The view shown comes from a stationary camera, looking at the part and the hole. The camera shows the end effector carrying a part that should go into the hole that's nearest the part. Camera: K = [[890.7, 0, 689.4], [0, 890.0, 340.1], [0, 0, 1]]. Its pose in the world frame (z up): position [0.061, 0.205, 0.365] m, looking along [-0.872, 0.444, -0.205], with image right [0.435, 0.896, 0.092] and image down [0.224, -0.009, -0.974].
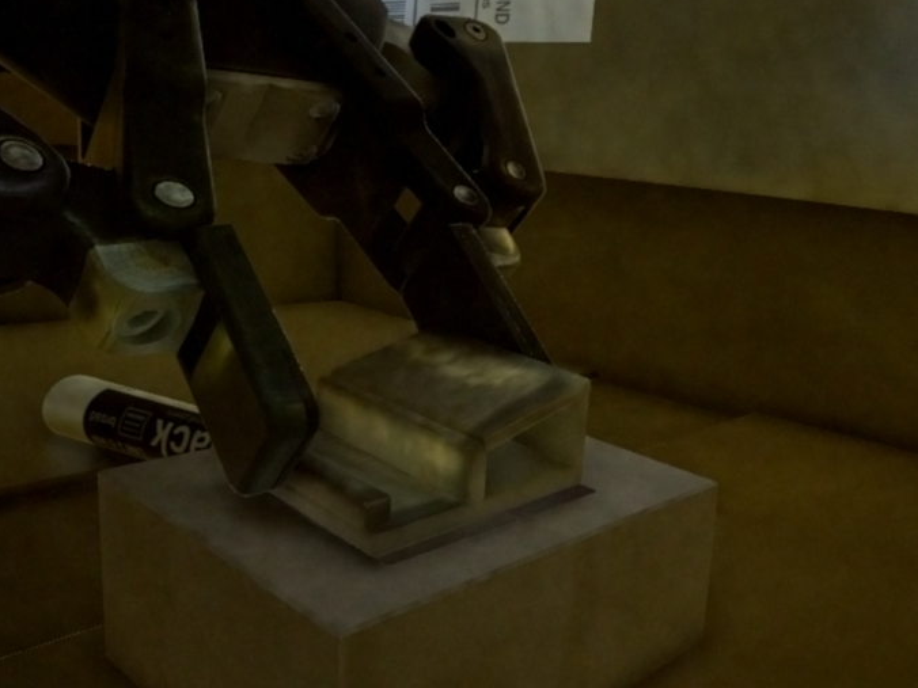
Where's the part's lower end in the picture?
(408, 475)

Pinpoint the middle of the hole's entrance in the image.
(420, 484)

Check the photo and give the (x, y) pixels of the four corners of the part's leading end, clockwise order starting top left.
(223, 465), (432, 416), (583, 484), (373, 561)

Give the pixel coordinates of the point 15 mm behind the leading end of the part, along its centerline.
(411, 392)

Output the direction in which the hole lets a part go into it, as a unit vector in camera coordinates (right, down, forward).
[-0.09, 0.97, 0.20]

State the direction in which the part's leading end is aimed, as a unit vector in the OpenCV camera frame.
[-0.11, 0.96, 0.24]

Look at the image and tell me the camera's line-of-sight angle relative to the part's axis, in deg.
67 degrees

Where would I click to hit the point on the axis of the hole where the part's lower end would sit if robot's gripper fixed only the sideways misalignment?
(421, 471)

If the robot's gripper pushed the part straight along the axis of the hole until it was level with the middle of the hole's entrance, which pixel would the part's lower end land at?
(408, 488)

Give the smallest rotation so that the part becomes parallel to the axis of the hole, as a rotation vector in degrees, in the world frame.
[0, -2, 0]

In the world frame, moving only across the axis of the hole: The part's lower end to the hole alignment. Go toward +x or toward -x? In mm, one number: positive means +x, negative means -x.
-1.3

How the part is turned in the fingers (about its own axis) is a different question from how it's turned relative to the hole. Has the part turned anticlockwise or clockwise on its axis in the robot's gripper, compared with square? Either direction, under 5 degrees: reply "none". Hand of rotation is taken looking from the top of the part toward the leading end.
none

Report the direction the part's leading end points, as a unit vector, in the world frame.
[-0.04, 0.00, -1.00]

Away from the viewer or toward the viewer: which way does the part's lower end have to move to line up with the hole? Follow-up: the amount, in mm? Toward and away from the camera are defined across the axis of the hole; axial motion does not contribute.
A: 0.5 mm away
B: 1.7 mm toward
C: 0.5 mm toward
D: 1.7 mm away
D

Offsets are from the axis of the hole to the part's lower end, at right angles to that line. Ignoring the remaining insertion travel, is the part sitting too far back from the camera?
No.

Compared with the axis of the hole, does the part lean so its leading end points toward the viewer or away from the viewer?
away

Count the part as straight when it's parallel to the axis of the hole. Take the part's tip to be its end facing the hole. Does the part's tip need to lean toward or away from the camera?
It needs to lean toward the camera.

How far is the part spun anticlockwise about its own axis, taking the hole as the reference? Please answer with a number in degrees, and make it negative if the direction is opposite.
0

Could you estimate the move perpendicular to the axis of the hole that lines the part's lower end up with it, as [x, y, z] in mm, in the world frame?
[-1.3, 2.3, 0.0]
